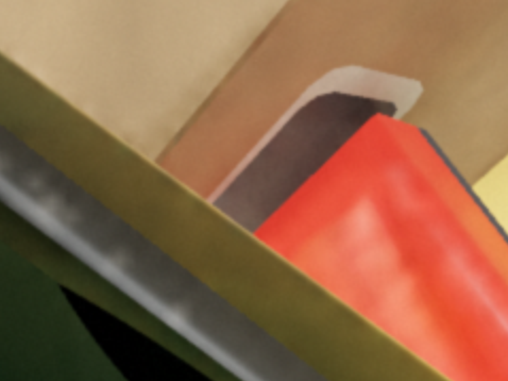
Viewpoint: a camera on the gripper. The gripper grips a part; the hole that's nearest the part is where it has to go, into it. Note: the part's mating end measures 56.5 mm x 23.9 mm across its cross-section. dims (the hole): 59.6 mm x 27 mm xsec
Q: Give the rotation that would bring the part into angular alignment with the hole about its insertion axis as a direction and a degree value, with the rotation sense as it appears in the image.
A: anticlockwise 3.4 deg
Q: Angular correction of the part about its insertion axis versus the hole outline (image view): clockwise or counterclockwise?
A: counterclockwise
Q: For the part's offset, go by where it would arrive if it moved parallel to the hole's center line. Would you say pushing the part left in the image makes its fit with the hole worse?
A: No
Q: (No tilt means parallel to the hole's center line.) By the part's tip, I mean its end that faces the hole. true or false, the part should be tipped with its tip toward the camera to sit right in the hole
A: true
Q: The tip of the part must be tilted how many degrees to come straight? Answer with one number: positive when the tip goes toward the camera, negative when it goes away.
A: +4.4°
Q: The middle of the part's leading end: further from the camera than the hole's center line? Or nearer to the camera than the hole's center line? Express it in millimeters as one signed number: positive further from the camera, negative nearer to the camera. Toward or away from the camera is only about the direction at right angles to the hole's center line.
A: -0.6
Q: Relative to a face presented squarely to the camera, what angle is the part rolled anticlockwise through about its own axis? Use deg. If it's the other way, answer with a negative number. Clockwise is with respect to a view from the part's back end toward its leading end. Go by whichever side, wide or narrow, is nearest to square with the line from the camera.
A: 26.2
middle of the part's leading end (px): [276, 240]
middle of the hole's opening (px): [243, 225]
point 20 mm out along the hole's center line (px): [309, 323]
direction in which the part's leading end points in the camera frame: [-0.52, -0.79, 0.34]
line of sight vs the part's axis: 66.4 deg
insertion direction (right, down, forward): [-0.54, -0.80, 0.27]
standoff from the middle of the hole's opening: 5.7 mm
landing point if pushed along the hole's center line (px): [258, 213]
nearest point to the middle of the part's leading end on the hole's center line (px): [261, 252]
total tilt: 4.5 deg
